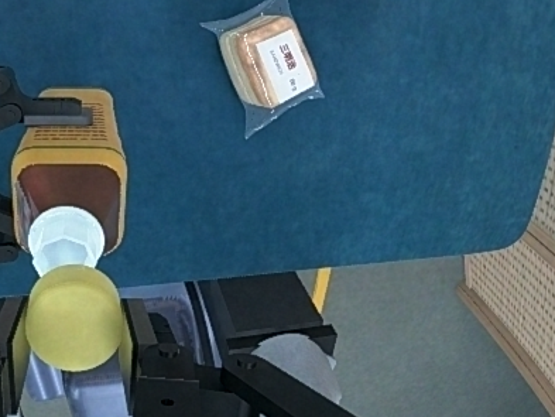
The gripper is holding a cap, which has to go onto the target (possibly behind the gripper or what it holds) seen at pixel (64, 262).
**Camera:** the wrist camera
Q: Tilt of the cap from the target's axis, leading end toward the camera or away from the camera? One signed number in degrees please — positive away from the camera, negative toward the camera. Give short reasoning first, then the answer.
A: If it were straight, the cap would be seen about 38° from end-on
It's seen about 23° from end-on
Its back end leans 38 - 23 = 15° toward the camera, so its leading end points away from the camera
Answer: +15
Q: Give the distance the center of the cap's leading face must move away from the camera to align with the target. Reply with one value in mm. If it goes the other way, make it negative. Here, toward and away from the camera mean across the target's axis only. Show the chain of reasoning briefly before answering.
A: Leading end at (74, 307), target at (64, 262)
Gap along the axis ≈ 35.7 mm
Pushed straight on, it lands at (76, 252)
Its miss has a component of 10.7 px toward the camera
Scale that way ≈ 2.13 px/mm
Offset = 10.7 / 2.13 = 5.0 mm
Answer: +5.0
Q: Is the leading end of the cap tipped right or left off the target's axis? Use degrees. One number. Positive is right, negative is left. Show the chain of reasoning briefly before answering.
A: Leading end at (74, 307)
10 mm back along its center line: (74, 319)
If it were straight, that would be at (73, 326)
The difference has a component of 0.3 px right
At about 3.13 px/mm, that's 0.3 / 3.13 = 0.1 mm
Its back end leans asin(0.1 / 10) = 1° that way, so its leading end points left
Answer: -1
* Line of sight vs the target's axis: 32°
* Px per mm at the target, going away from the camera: 2.1
